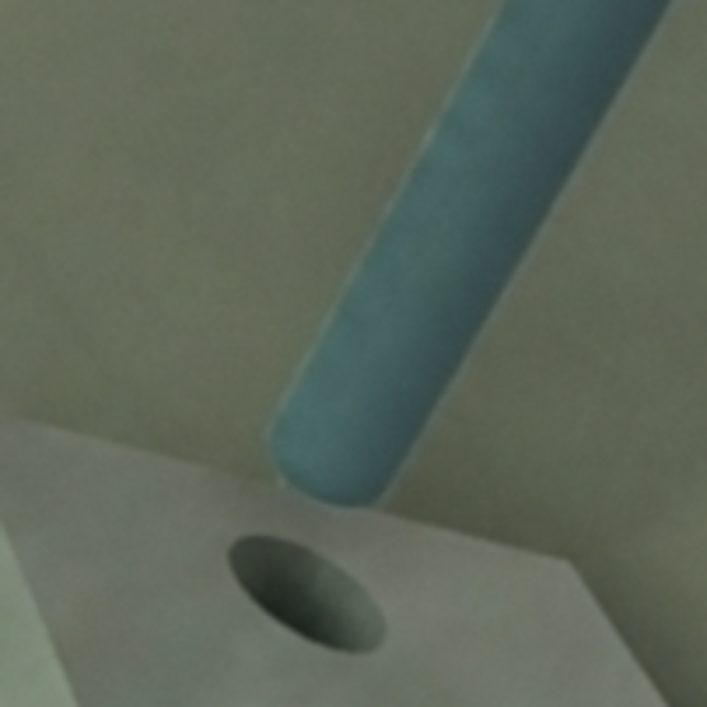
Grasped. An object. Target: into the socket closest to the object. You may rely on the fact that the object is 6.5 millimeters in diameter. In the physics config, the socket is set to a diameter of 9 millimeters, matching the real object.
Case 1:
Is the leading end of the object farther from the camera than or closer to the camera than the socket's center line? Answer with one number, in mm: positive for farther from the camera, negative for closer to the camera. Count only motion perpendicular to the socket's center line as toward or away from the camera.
-1.3

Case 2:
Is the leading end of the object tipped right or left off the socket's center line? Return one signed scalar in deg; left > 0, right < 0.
-2

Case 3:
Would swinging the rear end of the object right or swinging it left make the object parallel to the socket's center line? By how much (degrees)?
2 deg right

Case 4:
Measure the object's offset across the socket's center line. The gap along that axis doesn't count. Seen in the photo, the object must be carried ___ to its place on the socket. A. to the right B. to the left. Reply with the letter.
A

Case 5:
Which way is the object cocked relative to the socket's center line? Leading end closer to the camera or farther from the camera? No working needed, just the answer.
farther
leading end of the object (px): (318, 479)
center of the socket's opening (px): (308, 593)
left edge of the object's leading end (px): (259, 444)
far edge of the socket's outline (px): (328, 559)
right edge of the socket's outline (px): (386, 641)
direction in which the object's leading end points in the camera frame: [-0.44, 0.78, 0.45]

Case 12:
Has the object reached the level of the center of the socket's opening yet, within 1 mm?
no
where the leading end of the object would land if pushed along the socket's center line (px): (258, 575)
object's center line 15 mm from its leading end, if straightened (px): (477, 224)
